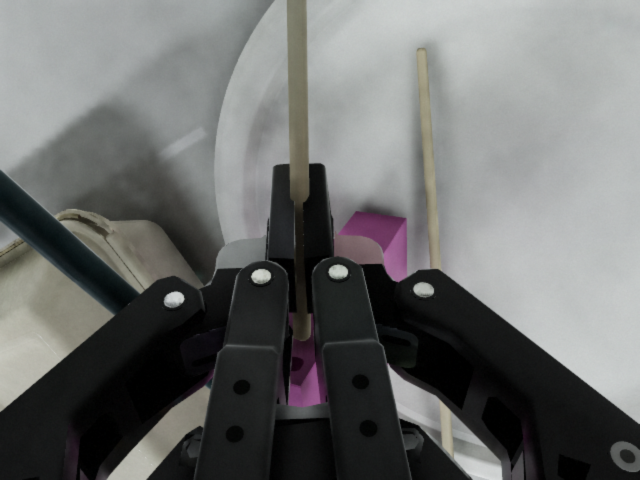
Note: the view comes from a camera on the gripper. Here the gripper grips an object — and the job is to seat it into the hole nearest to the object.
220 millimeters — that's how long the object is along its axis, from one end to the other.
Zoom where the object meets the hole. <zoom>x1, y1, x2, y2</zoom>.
<zoom>220, 230, 360, 370</zoom>
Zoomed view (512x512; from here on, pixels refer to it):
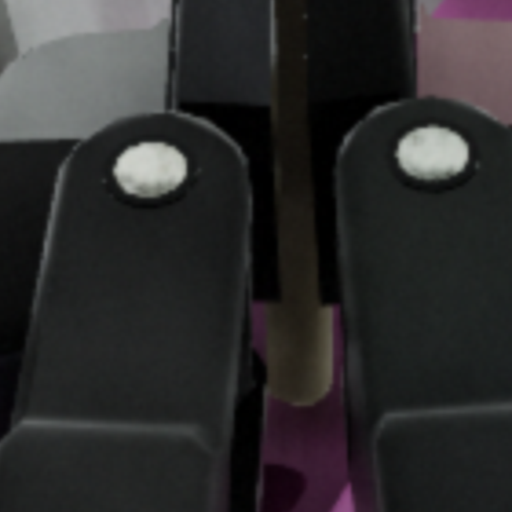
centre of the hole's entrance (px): (268, 489)
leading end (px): (299, 392)
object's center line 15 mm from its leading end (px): (297, 218)
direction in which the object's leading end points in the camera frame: [0.00, 0.94, 0.35]
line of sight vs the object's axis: 59.8°
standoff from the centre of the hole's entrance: 1.2 mm
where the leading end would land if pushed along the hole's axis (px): (301, 403)
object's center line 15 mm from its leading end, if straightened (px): (279, 238)
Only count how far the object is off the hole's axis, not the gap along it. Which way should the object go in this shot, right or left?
It should go left.
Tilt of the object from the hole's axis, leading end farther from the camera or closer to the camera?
closer
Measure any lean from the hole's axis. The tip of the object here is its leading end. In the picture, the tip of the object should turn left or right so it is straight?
right
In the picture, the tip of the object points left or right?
left
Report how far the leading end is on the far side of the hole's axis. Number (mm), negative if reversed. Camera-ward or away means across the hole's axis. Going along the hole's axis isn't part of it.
9.0
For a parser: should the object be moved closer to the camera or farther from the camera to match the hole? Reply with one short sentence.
It should be moved closer to the camera.
